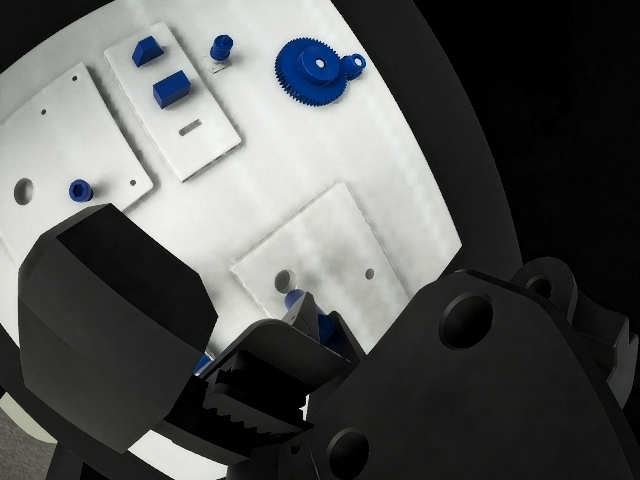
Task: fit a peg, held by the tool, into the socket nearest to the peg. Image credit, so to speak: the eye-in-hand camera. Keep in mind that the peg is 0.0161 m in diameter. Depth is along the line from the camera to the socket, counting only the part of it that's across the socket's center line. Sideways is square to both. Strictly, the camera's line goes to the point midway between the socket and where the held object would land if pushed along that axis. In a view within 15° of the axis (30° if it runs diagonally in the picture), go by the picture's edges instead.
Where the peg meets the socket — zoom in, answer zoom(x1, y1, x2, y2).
zoom(230, 250, 330, 350)
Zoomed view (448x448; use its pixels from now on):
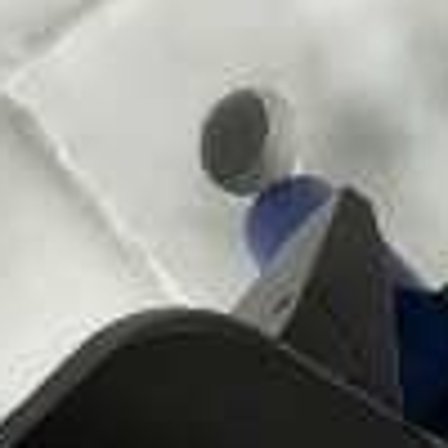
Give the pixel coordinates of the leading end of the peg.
[298, 228]
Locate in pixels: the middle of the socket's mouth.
[252, 142]
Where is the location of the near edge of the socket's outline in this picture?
[207, 118]
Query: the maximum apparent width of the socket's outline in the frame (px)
108 px
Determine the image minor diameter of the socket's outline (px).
99 px
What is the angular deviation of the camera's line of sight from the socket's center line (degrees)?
24.5°
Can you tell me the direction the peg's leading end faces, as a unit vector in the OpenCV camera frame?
[-0.29, -0.09, 0.95]
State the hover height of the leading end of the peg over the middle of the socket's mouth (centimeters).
1.8 cm
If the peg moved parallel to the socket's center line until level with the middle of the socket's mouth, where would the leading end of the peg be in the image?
[250, 201]
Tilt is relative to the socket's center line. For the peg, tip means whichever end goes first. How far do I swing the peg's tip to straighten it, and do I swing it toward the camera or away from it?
9.2°, toward the camera
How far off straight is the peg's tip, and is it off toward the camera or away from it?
9.2°, away from the camera
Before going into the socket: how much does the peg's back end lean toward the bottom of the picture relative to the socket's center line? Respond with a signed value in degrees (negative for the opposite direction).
8.2
